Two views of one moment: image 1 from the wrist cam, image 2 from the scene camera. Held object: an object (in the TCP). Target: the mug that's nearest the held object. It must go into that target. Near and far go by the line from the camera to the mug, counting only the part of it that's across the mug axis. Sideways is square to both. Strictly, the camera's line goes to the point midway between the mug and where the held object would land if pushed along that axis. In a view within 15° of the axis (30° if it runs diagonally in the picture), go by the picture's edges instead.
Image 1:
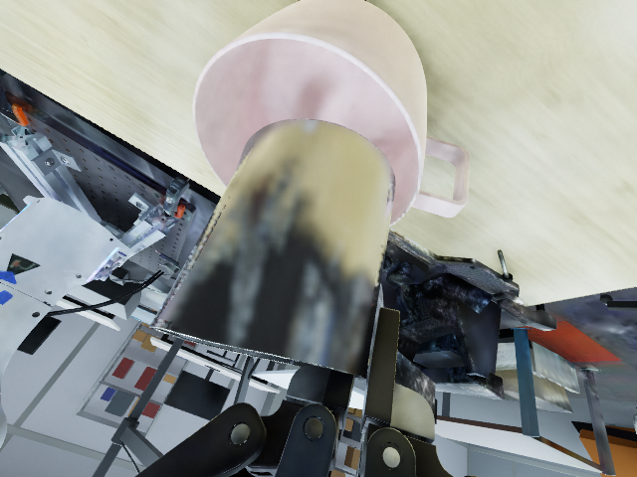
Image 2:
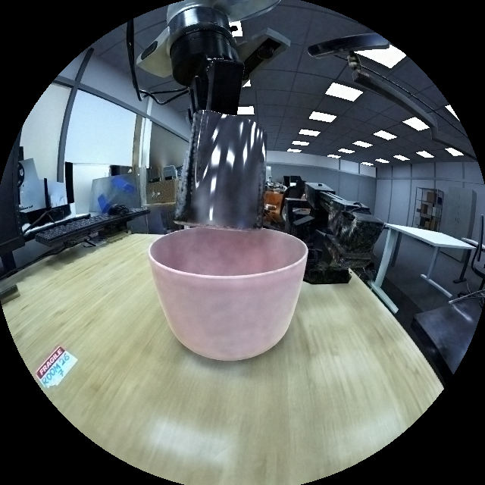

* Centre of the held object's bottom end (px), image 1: (317, 179)
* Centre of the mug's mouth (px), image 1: (300, 169)
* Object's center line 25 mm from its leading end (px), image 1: (307, 222)
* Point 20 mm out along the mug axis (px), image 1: (286, 194)
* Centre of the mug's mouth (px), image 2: (227, 241)
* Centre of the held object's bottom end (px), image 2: (217, 226)
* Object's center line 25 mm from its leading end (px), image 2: (221, 197)
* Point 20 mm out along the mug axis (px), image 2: (228, 216)
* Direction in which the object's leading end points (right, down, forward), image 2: [-0.11, 0.98, 0.13]
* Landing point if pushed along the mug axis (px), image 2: (217, 237)
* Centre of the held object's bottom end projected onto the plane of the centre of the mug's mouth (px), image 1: (323, 167)
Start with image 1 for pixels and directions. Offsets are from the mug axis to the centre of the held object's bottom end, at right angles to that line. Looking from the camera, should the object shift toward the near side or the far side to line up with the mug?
Far side
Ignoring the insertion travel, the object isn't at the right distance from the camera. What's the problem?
It's too close to the camera.
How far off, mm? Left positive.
-10.4 mm
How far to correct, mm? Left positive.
10.4 mm
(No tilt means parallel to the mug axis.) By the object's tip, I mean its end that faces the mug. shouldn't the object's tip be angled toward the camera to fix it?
no
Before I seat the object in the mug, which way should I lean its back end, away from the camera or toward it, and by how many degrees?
Toward the camera, by 5 degrees.
